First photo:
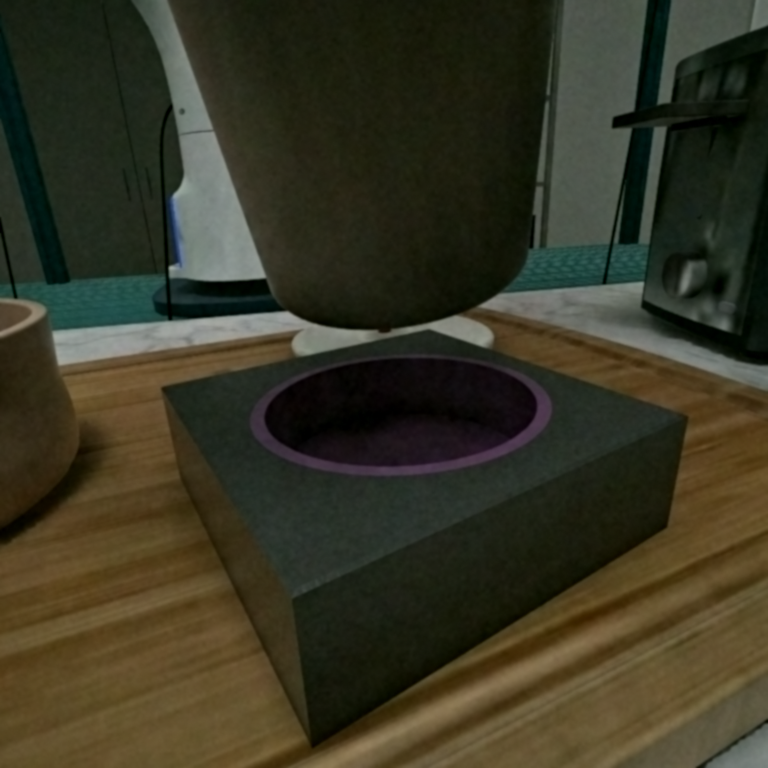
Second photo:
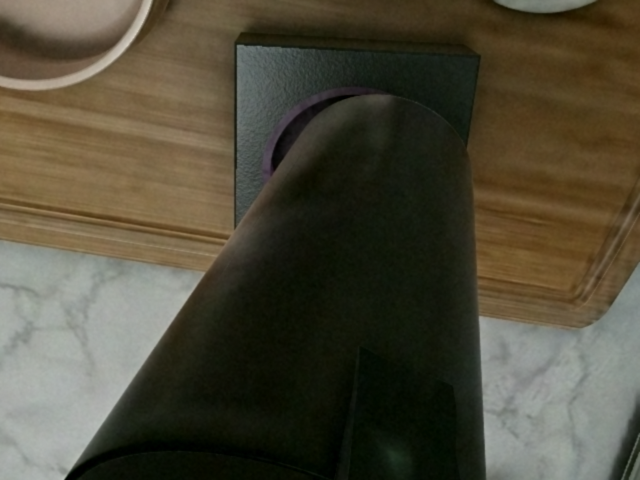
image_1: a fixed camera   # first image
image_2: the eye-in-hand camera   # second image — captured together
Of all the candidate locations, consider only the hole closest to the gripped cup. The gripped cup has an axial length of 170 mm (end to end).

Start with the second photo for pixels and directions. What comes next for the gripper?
Swing the gripped cup's rear end 16.7° to the right and 7.3° toward the viewer, pivoting on its leading end. Shift the gripped cup 12.3 mm to the left and 8.9 mm away from the viewer. Then push it straight in.
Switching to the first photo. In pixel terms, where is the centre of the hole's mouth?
(400, 399)
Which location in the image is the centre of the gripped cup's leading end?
(398, 264)
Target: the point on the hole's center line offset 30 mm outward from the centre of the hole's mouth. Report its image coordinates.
(397, 293)
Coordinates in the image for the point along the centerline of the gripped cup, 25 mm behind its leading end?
(387, 174)
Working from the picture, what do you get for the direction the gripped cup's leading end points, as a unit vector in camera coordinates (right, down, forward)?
[0.12, 0.77, 0.62]
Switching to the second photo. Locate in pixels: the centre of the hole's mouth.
(352, 172)
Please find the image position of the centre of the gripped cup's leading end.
(381, 172)
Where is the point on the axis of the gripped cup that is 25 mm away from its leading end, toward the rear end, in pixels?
(371, 205)
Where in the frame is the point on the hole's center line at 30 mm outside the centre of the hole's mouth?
(356, 195)
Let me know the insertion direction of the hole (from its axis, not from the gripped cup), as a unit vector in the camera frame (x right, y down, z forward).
[-0.02, -0.41, 0.91]
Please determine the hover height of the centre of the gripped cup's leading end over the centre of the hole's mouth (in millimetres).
35.1
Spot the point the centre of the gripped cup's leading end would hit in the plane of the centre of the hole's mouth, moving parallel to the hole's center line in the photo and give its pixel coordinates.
(373, 147)
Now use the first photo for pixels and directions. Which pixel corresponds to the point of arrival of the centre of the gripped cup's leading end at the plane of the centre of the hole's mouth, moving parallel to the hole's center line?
(401, 380)
